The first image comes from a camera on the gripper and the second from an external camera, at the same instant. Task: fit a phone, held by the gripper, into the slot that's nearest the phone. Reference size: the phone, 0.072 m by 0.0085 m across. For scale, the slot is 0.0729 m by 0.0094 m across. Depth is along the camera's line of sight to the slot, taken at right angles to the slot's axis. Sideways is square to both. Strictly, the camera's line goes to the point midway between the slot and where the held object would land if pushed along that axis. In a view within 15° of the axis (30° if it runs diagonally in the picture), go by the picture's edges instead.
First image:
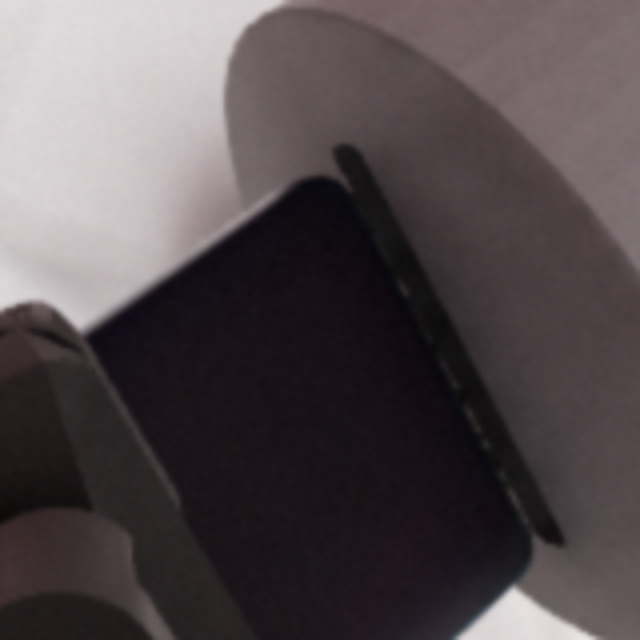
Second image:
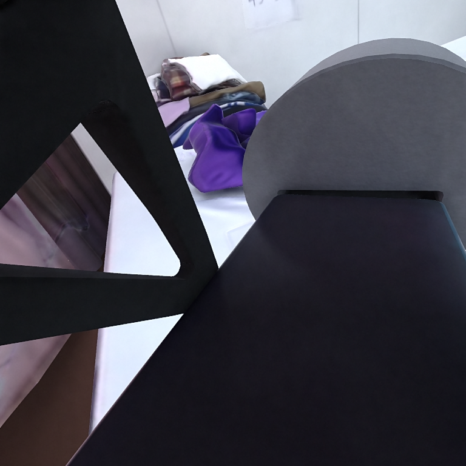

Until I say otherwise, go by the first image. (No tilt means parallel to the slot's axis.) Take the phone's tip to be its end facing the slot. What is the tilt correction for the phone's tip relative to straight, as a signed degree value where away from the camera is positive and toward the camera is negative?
-8°
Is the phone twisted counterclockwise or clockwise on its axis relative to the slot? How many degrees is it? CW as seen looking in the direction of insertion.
Clockwise, 1°
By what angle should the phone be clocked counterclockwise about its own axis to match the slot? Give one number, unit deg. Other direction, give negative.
1
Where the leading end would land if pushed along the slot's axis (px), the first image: [454, 354]
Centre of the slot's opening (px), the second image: [347, 198]
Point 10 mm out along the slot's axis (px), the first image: [403, 392]
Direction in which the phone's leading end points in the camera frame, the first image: [0.77, -0.46, 0.44]
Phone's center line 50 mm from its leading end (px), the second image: [332, 266]
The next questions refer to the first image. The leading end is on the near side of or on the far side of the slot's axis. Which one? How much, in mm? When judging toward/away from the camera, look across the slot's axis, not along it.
0.0 mm
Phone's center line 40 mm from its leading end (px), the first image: [234, 533]
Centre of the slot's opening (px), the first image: [454, 354]
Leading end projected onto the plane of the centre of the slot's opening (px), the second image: [347, 198]
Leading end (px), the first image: [434, 369]
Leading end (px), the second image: [346, 202]
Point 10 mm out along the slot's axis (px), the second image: [345, 209]
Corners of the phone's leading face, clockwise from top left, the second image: [279, 192], [437, 198], [432, 215], [280, 206]
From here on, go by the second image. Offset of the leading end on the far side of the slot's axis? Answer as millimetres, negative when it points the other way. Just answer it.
0.0
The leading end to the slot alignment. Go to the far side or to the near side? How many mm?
0.0 mm
